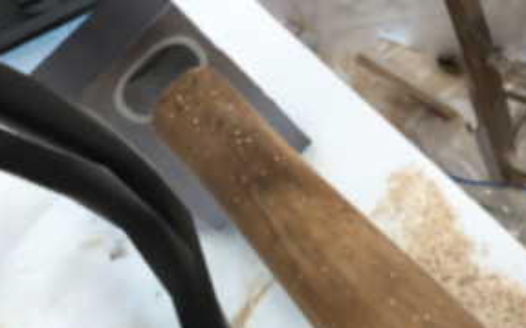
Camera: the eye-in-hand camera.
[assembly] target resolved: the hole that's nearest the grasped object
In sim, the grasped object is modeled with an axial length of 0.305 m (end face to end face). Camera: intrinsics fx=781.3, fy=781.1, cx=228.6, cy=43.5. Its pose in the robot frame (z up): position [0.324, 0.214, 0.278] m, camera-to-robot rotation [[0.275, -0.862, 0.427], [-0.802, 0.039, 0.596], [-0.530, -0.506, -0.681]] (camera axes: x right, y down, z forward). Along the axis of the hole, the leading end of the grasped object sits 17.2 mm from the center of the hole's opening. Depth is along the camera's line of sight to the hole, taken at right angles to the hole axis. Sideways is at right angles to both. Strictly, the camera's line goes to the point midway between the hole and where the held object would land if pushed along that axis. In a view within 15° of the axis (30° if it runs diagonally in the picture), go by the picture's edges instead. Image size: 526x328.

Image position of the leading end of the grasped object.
x=183, y=100
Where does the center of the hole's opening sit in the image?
x=161, y=80
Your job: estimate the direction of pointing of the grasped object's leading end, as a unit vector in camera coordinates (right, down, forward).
[-0.45, -0.38, 0.81]
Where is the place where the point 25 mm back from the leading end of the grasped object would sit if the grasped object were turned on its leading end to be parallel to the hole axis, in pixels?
x=216, y=141
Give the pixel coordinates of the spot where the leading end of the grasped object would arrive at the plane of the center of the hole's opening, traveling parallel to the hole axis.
x=162, y=74
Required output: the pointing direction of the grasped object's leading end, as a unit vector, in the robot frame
[0.55, 0.83, -0.13]
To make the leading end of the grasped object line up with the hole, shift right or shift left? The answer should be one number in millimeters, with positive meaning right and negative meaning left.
-1.6
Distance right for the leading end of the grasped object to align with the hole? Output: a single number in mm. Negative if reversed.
-1.6
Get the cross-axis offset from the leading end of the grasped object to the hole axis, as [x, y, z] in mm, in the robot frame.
[-1.5, 1.1, -1.5]
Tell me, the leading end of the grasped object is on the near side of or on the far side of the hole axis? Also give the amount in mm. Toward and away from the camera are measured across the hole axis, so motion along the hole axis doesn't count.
Near side, 1.8 mm
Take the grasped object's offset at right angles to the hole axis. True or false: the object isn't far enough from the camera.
True
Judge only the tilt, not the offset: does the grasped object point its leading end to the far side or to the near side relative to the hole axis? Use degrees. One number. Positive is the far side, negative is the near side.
8
